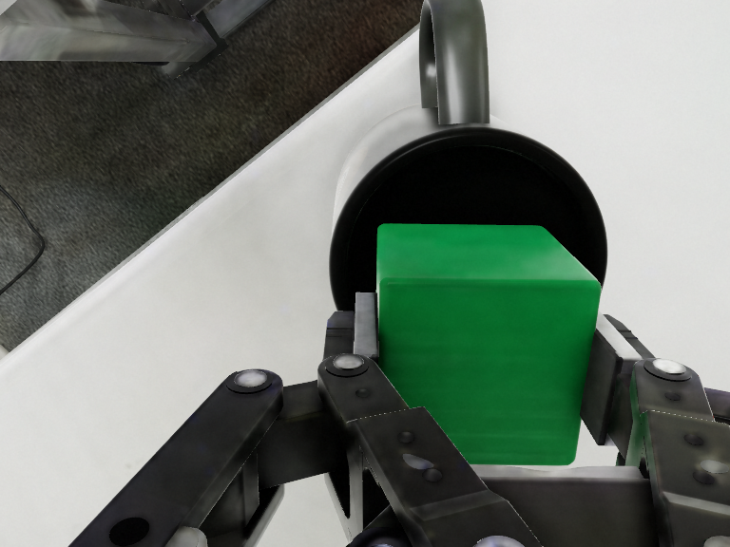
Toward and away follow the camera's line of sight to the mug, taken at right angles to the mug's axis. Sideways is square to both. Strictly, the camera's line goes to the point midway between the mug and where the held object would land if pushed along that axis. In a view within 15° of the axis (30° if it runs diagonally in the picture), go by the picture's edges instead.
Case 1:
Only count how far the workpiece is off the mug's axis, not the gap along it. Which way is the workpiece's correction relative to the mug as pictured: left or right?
Right
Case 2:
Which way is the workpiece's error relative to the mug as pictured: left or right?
Left
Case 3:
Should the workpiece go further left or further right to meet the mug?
right
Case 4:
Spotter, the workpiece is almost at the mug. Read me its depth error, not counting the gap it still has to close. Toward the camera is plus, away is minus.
-6 mm
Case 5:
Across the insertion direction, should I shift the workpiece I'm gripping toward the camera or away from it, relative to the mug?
I should shift it toward the camera.
